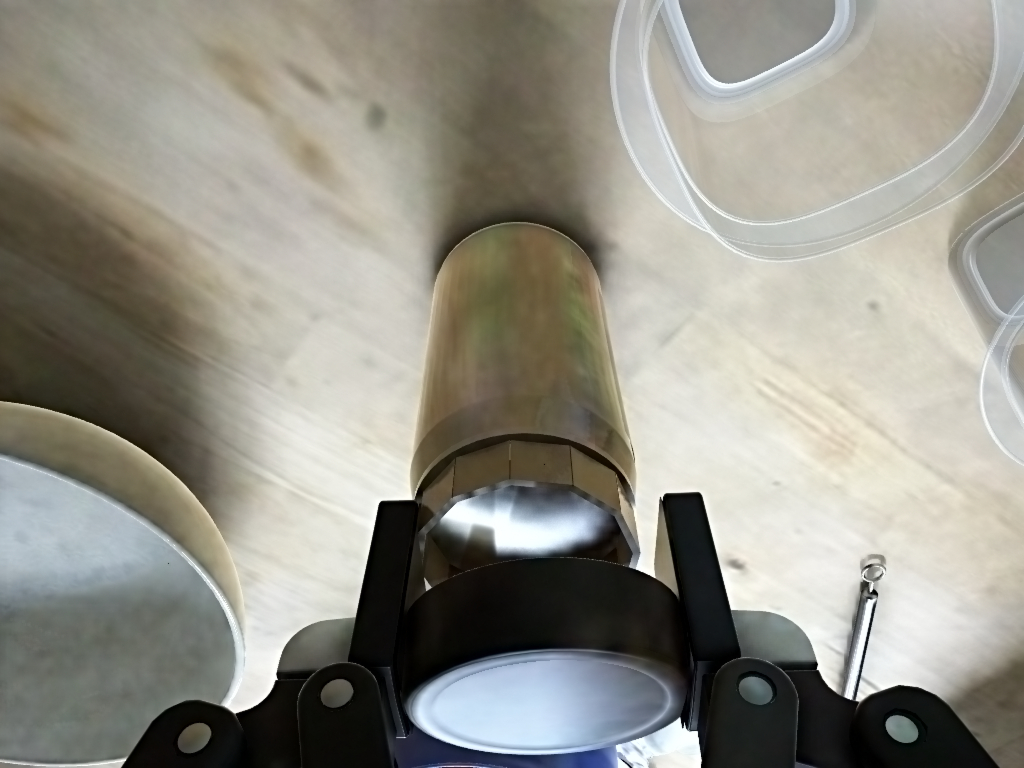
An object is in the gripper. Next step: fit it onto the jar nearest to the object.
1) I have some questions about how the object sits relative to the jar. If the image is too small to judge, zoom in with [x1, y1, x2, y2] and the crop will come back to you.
[330, 288, 810, 768]
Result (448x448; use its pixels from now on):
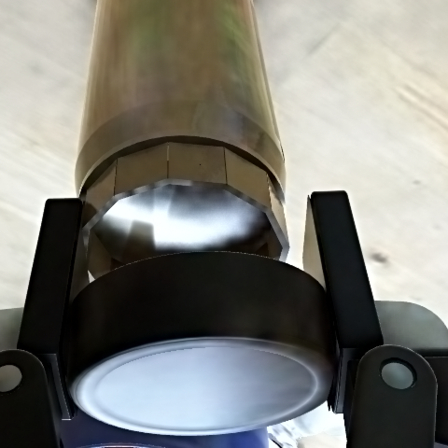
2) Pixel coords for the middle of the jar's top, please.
(182, 258)
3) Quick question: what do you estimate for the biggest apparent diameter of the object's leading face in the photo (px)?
259 px
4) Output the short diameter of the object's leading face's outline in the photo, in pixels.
122 px
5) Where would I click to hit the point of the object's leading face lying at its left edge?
(69, 319)
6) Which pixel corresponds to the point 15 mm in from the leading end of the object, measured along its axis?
(204, 393)
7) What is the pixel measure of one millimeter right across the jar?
5.0
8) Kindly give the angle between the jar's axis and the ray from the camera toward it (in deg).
48°
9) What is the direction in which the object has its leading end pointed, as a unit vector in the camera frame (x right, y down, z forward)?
[-0.03, -0.73, 0.68]
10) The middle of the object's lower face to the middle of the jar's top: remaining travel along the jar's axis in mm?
13.6 mm
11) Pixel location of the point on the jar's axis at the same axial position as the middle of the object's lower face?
(182, 313)
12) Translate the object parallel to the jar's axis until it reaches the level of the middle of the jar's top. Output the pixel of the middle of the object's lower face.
(197, 258)
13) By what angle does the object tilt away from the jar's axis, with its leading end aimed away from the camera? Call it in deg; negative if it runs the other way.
-12
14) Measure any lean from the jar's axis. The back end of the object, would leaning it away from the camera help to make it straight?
No
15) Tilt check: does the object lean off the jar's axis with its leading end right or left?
left
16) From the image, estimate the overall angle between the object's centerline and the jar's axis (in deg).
12°
